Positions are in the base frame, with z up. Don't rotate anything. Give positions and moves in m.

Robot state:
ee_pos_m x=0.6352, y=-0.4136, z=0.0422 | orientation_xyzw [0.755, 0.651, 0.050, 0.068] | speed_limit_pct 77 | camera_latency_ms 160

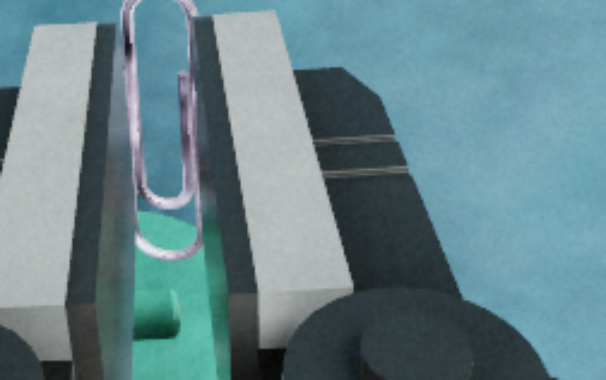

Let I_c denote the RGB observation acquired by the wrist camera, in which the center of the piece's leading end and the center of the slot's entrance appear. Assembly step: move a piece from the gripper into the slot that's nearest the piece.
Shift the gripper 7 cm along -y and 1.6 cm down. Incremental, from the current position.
x=0.0000, y=-0.0700, z=-0.0160
